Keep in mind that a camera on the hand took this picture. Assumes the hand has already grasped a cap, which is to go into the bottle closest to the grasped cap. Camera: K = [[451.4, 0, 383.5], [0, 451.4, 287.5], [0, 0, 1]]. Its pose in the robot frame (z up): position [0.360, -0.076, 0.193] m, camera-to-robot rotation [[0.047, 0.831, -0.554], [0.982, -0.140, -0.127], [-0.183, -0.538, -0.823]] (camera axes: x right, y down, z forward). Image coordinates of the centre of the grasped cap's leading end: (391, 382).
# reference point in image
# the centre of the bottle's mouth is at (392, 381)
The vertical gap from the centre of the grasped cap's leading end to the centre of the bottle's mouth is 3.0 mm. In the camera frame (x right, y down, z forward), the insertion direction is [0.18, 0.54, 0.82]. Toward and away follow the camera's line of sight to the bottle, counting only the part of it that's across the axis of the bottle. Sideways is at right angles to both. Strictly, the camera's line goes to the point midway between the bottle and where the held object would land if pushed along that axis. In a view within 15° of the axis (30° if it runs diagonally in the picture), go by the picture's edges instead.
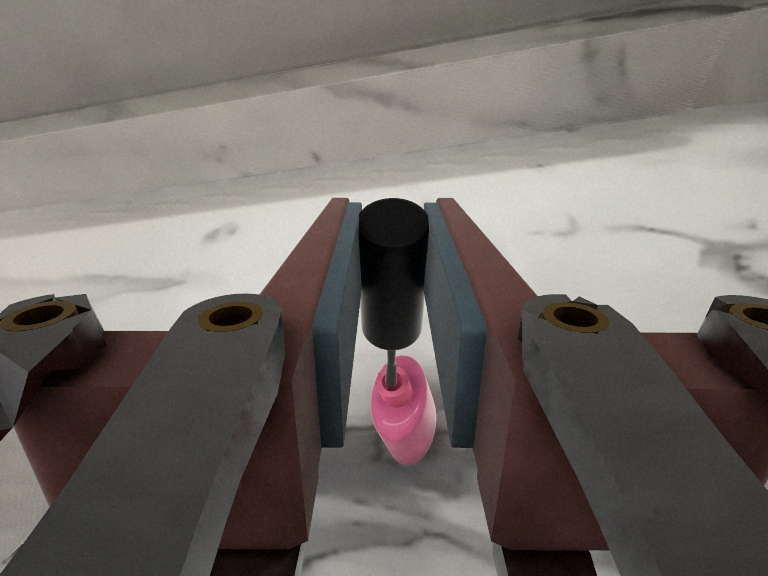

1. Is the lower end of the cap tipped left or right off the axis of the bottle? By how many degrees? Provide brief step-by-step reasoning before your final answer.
Lower end at (391, 382)
50 mm back along its center line: (392, 286)
If it were straight, that would be at (356, 306)
The difference has a component of 41.6 px right
At about 4.07 px/mm, that's 41.6 / 4.07 = 10.2 mm
Its rear end leans asin(10.2 / 50) = 12° that way, so its lower end points left
Answer: 12° left

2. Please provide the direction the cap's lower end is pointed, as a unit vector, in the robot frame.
[0.10, -0.18, -0.98]

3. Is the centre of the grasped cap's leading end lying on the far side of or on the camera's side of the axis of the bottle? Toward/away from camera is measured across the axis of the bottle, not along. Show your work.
Lower end at (391, 382), bottle at (392, 381)
Gap along the axis ≈ 3.0 mm
Pushed straight in, it lands at (392, 385)
Its miss has a component of 4.0 px towards the camera
Scale that way ≈ 2.76 px/mm
Offset = 4.0 / 2.76 = 1.4 mm
Answer: camera's side

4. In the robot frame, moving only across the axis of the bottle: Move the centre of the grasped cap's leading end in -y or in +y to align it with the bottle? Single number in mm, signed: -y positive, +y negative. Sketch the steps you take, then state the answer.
Move right ≈ 0.4 mm, along [-0.34, 0.94, 0.00]
Move away from the camera ≈ 1.5 mm, along [-0.94, -0.34, 0.00]
y: 0.4 × 0.94 + 1.5 × -0.34 = -0.1 mm
Answer: 0.1

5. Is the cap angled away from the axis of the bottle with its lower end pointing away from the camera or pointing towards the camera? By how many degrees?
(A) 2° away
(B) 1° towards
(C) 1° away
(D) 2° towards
D

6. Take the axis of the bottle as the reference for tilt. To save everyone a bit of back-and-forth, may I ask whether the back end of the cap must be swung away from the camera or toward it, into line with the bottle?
Toward

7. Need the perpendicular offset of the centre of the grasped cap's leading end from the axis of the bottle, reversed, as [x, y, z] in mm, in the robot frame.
[-1.5, -0.1, 0.0]

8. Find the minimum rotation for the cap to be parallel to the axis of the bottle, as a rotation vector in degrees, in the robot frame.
[10, 6, 0]

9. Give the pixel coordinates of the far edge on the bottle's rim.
(387, 372)

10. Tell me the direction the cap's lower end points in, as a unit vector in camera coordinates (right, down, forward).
[0.01, 0.63, 0.77]
